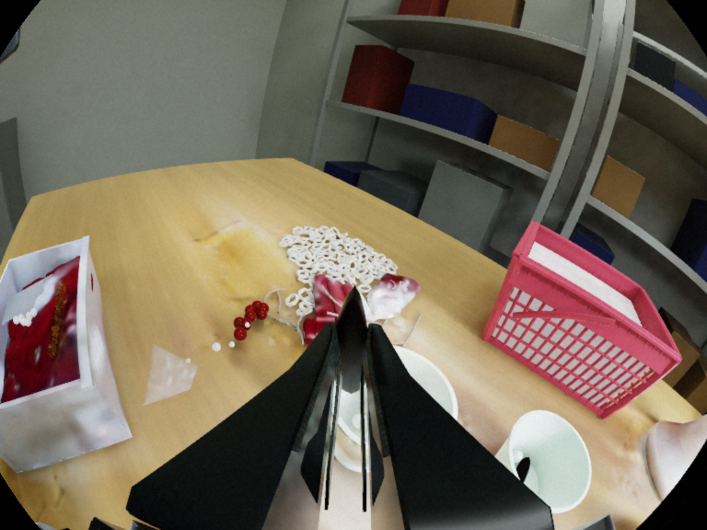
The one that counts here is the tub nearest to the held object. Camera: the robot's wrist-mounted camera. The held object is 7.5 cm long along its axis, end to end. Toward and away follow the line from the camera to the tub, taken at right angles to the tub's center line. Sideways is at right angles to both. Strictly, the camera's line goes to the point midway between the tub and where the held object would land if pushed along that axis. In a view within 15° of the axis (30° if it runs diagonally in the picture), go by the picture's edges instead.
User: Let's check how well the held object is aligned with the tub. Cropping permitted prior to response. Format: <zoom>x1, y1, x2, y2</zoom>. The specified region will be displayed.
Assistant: <zoom>140, 210, 460, 530</zoom>
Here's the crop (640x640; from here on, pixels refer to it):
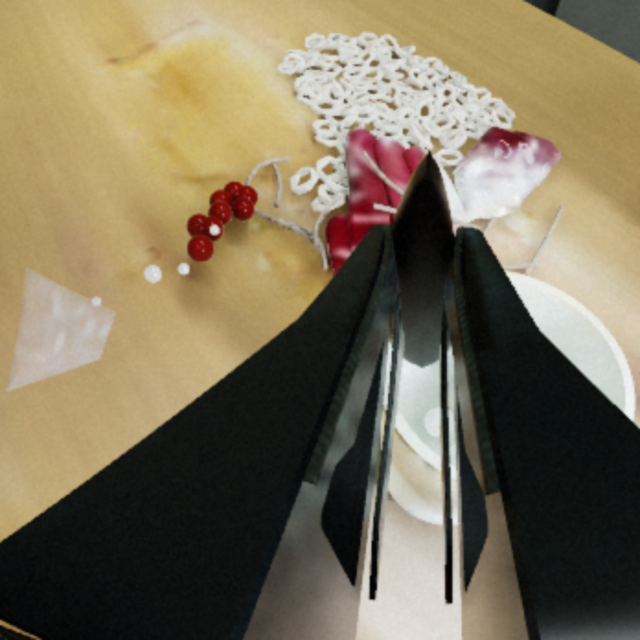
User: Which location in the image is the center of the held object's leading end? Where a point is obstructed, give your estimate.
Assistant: (421, 357)
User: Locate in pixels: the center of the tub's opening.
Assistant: (512, 370)
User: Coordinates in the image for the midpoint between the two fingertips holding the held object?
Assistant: (420, 256)
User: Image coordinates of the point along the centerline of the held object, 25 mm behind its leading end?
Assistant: (421, 315)
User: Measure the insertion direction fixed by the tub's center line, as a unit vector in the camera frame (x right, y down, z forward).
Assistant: [-0.23, 0.83, 0.51]
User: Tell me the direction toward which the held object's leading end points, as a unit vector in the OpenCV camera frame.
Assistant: [-0.01, 0.73, 0.69]
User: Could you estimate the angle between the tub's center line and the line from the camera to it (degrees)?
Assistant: 38
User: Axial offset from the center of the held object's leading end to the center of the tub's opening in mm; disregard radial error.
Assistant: 3 mm
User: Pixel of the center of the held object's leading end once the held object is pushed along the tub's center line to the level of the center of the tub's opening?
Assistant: (419, 363)
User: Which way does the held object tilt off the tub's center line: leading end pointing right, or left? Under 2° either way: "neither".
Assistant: Right
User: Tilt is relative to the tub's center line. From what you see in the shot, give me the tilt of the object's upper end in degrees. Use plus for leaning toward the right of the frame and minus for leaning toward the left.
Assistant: -6°
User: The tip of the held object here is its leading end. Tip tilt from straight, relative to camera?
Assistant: 16° away from the camera.
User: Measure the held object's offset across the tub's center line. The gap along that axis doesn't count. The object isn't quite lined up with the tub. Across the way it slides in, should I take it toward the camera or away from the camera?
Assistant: away
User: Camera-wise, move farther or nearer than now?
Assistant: Farther
